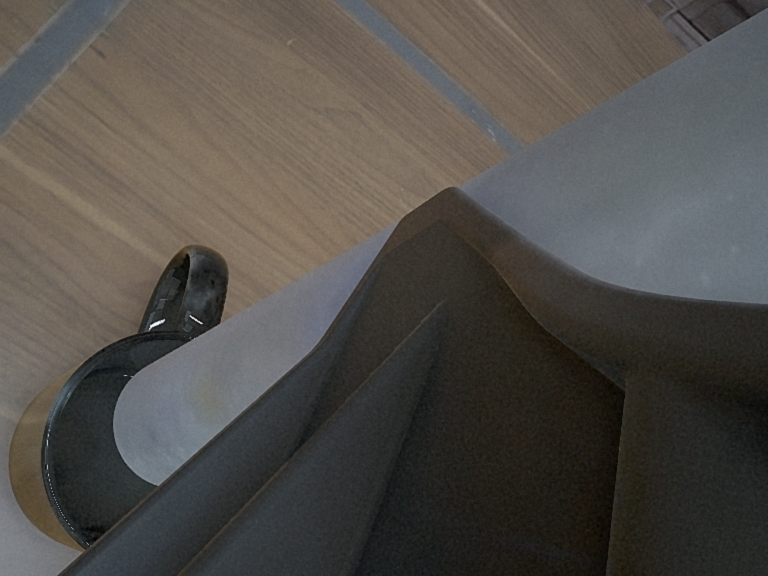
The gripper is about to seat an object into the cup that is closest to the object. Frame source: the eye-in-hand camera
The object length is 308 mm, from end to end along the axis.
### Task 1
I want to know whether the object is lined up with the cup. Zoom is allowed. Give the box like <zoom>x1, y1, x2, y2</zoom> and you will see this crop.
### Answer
<zoom>0, 176, 400, 576</zoom>
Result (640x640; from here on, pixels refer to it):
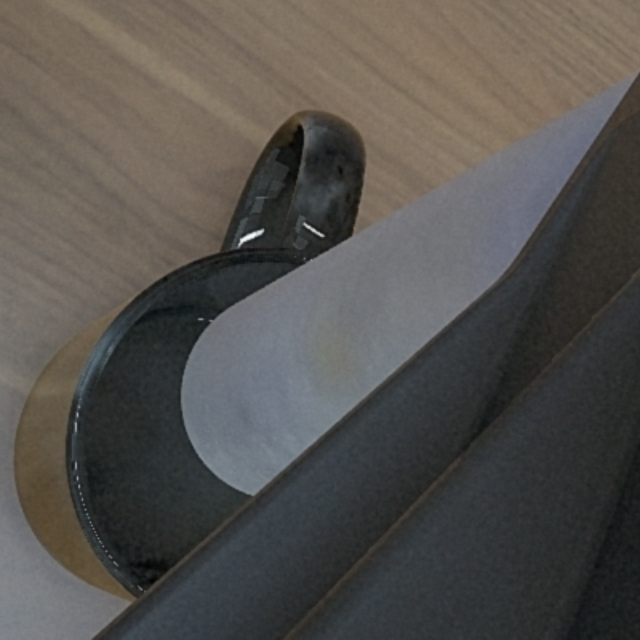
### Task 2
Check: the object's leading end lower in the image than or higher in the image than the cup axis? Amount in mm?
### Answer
higher, 8 mm
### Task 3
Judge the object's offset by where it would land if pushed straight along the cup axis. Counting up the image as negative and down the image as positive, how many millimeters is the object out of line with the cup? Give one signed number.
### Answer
-8 mm
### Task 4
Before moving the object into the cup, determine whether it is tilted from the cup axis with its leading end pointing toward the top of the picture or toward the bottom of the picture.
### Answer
down
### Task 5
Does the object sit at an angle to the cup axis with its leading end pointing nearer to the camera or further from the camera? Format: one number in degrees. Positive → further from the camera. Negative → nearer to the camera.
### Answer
-1
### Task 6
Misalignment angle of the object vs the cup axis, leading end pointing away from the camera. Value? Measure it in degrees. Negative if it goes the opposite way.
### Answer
-1
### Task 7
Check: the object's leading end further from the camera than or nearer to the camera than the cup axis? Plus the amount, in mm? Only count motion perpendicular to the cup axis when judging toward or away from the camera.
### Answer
nearer, 5 mm
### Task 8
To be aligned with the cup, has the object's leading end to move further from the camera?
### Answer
yes
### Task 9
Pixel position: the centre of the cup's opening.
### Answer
[274, 432]
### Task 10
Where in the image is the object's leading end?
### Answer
[287, 393]
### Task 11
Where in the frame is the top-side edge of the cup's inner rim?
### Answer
[254, 258]
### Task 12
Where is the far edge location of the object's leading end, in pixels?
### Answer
[383, 378]
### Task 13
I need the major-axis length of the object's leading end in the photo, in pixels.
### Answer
210 px
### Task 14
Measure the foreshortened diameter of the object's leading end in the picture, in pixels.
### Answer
203 px
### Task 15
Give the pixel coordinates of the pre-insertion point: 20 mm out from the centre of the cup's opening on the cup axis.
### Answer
[301, 428]
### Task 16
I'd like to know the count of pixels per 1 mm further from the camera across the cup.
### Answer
4.2
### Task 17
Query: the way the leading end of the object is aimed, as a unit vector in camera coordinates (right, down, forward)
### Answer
[-0.55, 0.25, 0.80]
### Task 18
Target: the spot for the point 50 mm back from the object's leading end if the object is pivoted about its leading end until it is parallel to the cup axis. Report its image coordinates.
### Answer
[370, 375]
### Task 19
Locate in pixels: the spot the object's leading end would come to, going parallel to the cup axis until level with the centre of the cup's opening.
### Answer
[252, 400]
